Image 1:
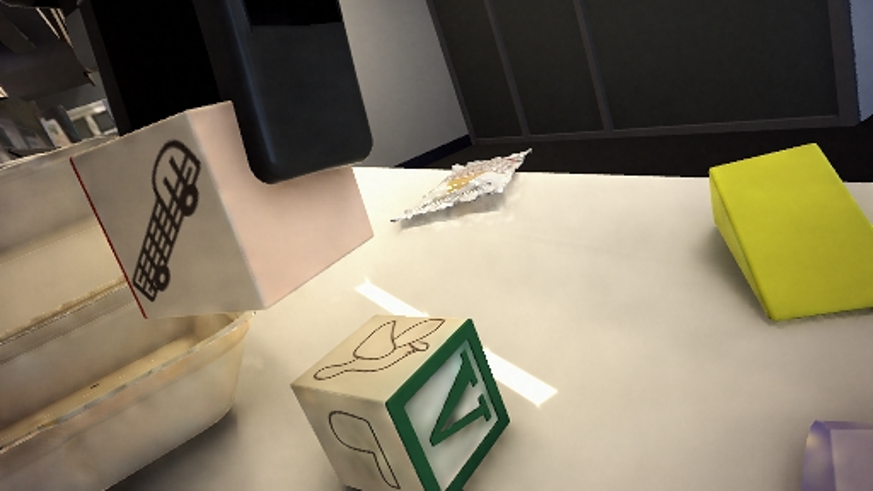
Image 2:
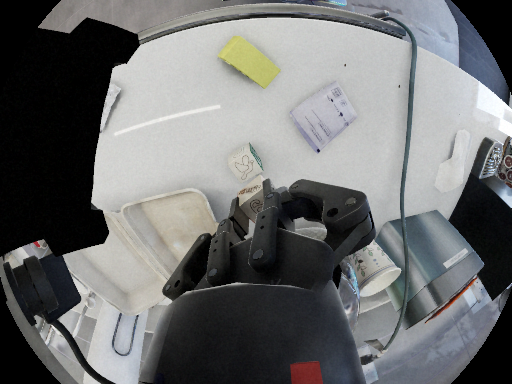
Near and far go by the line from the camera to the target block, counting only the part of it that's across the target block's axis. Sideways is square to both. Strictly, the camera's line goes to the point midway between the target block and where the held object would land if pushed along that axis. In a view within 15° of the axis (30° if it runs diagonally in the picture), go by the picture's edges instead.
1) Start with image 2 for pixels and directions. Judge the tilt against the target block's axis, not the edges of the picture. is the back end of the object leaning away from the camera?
no

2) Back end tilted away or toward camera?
toward

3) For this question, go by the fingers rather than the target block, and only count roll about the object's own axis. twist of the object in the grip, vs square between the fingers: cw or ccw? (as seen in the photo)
ccw

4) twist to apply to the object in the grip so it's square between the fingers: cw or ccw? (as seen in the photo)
cw

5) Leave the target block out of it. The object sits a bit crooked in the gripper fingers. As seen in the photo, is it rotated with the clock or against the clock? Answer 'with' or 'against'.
against

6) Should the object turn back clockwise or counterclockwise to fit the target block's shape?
clockwise

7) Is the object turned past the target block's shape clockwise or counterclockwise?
counterclockwise

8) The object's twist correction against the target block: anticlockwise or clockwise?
The twist correction is clockwise.

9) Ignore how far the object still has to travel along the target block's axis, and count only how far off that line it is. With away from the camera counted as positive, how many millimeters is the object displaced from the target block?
15.7 mm

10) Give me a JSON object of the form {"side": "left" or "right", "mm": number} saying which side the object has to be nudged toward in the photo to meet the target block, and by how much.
{"side": "left", "mm": 9.9}

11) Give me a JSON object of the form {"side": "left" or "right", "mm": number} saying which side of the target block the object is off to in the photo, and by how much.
{"side": "right", "mm": 9.9}
